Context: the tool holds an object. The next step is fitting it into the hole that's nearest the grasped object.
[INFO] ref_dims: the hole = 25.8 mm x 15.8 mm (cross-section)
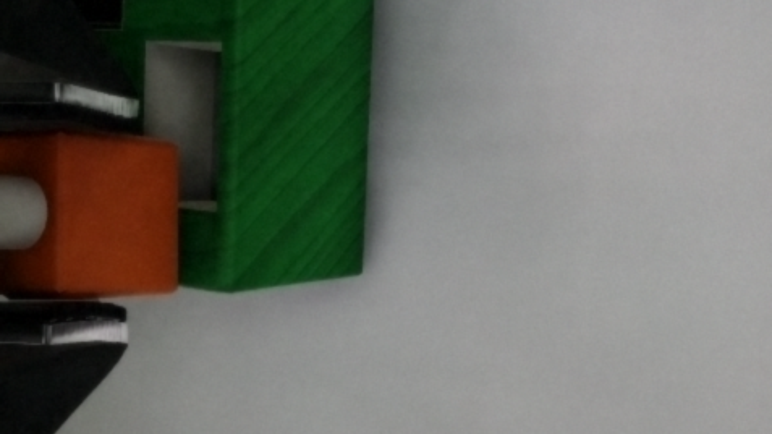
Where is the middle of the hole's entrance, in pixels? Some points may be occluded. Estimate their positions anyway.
(176, 124)

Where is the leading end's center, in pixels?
(153, 219)

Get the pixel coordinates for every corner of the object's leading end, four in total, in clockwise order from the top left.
(123, 148), (184, 143), (184, 292), (123, 292)

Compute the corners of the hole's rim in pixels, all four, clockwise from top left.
(140, 38), (219, 39), (214, 213), (136, 205)

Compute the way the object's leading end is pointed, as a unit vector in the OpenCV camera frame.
[0.45, 0.03, 0.89]

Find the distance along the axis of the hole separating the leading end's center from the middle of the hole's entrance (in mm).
1.5

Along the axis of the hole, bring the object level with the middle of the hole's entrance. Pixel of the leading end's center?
(160, 218)

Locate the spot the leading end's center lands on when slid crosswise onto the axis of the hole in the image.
(169, 124)

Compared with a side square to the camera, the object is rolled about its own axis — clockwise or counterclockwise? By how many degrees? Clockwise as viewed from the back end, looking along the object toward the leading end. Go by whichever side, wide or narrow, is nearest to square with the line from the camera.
3.9° counterclockwise

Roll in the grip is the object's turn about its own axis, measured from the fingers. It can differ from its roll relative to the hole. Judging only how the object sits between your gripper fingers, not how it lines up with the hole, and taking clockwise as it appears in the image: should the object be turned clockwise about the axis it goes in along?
Yes

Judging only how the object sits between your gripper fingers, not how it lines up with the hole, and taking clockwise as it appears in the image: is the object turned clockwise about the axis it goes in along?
No

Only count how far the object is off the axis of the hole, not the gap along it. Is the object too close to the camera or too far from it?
Too far

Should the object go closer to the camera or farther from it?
Closer

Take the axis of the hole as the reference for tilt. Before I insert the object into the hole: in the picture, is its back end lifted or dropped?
Lifted

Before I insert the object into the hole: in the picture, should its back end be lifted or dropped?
Dropped

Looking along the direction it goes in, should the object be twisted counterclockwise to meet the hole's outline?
No.
